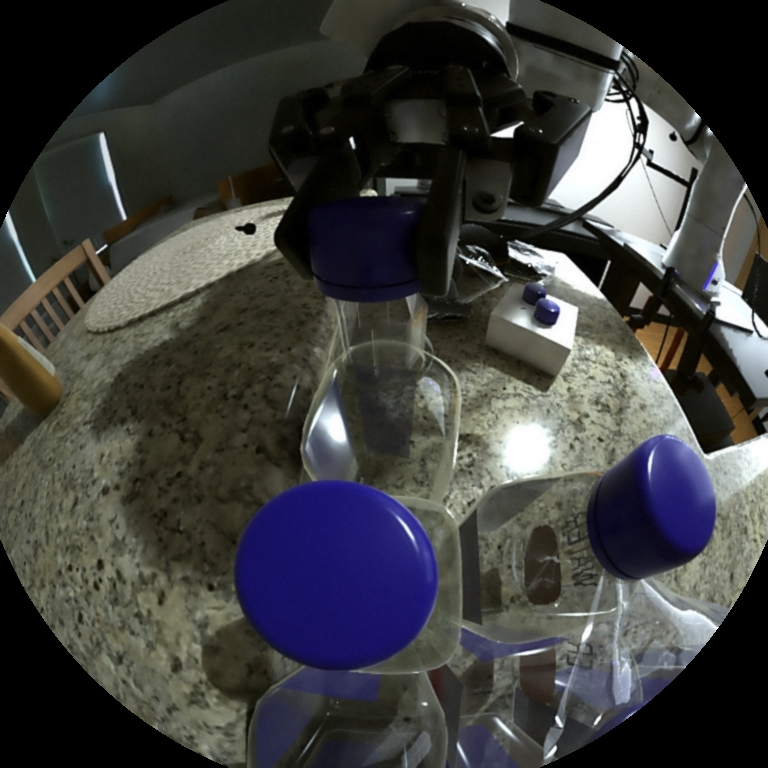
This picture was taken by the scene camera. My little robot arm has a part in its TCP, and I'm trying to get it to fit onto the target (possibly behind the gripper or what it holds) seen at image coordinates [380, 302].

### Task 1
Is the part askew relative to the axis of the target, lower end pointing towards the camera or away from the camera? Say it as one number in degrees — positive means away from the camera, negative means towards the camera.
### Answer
-3.2

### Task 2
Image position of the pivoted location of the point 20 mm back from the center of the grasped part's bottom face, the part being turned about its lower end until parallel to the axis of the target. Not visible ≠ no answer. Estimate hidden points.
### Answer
(368, 202)

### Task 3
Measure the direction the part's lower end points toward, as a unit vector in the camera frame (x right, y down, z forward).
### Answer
[0.02, 0.70, 0.71]

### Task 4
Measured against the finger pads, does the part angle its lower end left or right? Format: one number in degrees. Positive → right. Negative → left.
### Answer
0.3

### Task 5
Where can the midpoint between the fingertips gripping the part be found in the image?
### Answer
(359, 269)

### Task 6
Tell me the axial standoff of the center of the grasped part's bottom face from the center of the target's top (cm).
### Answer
0.71 cm

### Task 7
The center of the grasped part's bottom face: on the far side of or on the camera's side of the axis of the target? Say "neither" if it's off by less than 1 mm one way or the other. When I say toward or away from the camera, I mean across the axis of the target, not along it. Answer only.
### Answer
far side

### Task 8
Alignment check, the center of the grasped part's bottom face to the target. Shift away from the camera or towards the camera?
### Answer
towards

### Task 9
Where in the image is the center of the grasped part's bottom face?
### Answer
(372, 275)

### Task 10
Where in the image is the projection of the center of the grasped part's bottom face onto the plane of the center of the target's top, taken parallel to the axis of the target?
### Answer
(373, 297)

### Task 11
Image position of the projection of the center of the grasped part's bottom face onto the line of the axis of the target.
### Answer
(379, 279)

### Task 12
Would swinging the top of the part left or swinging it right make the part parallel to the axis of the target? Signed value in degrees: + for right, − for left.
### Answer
-0.9

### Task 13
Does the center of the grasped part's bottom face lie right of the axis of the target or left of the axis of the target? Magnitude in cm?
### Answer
left, 0.18 cm

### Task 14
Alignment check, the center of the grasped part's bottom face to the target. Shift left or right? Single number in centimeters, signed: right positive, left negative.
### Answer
0.18

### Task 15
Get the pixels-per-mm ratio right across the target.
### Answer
3.7

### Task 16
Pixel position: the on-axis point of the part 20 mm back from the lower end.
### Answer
(369, 202)

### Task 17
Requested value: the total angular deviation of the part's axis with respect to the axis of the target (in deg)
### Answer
3.3 degrees
